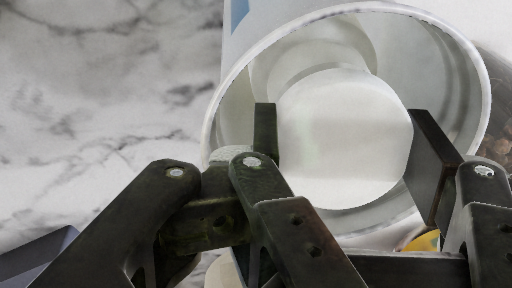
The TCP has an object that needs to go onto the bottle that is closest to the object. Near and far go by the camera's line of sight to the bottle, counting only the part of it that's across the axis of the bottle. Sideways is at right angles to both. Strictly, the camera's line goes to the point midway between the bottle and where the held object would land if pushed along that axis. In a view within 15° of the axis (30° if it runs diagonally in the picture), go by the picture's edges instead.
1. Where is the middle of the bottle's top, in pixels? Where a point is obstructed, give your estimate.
(326, 110)

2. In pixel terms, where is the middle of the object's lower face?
(336, 132)

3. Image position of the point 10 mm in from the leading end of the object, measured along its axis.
(340, 146)

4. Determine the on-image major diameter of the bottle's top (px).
110 px

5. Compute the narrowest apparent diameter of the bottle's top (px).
86 px

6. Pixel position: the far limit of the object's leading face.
(355, 186)

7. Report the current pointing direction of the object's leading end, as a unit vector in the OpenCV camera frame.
[-0.02, -0.47, 0.88]

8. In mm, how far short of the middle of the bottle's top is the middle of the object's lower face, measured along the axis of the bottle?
17.5 mm

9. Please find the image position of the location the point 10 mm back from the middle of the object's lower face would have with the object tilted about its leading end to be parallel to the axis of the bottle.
(343, 151)

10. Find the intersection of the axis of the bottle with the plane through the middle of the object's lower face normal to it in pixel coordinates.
(337, 139)

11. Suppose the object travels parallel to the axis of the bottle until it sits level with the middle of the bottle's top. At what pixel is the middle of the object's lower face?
(325, 104)

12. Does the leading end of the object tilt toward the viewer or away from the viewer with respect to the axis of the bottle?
Away

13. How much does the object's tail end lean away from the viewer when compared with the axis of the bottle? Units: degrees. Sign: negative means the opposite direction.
-12

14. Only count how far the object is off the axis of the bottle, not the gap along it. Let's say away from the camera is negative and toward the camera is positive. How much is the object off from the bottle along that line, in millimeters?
+2.9 mm

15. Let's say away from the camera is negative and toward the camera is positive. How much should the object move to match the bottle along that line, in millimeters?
-2.9 mm
